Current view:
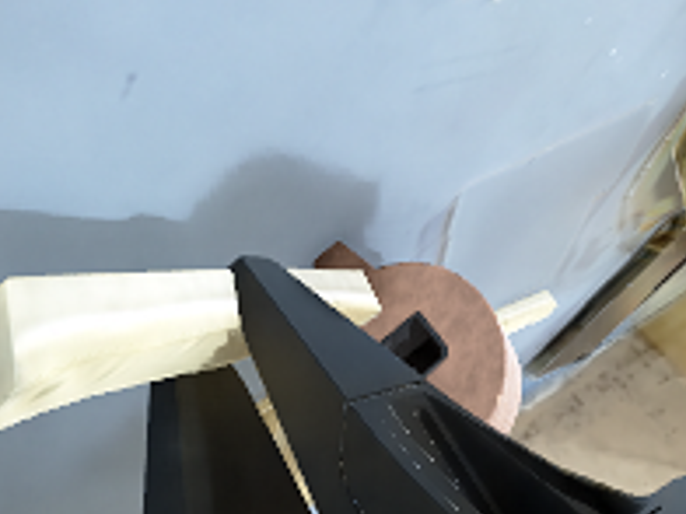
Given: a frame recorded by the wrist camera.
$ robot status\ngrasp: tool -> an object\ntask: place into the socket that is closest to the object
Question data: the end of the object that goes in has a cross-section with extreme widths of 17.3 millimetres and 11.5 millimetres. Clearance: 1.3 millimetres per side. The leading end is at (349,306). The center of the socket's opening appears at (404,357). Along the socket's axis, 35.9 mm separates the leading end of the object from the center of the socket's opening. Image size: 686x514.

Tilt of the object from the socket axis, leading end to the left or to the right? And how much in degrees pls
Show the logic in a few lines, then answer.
Leading end at (349,306)
50 mm back along its center line: (229,323)
If it were straight, that would be at (262,235)
The difference has a component of 33.9 px to the left
At about 5.09 px/mm, that's 33.9 / 5.09 = 6.7 mm
Its tail end leans asin(6.7 / 50) = 8° that way, so its leading end points to the right
=> right, 8°

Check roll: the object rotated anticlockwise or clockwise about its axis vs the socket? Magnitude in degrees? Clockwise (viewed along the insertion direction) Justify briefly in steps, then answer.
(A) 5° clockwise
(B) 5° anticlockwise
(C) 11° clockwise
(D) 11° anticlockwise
Across its leading end, its midline runs from (338,285) to (360,327)
Matched to the socket, that would run from (335,288) to (363,324)
So it's rolled about 11° clockwise
=> C

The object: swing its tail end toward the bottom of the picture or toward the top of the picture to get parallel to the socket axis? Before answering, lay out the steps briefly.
Leading end at (349,306)
50 mm back along its center line: (229,323)
If it were straight, that would be at (262,235)
The difference has a component of 80.0 px toward the bottom of the picture
At about 5.42 px/mm, that's 80.0 / 5.42 = 14.8 mm
Its tail end leans asin(14.8 / 50) = 17° that way, so its leading end points toward the top of the picture
=> up

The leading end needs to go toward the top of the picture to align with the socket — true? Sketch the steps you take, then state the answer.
Leading end at (349,306), socket at (404,357)
Gap along the axis ≈ 35.9 mm
Pushed straight in, it lands at (388,337)
Its miss has a component of 20.6 px toward the top of the picture
Scale that way ≈ 3.54 px/mm
Offset = 20.6 / 3.54 = 5.8 mm
=> no

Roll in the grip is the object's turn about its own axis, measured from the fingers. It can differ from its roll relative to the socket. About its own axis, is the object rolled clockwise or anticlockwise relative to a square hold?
clockwise
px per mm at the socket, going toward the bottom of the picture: 3.6
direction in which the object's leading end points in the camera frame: [0.42, 0.13, 0.90]
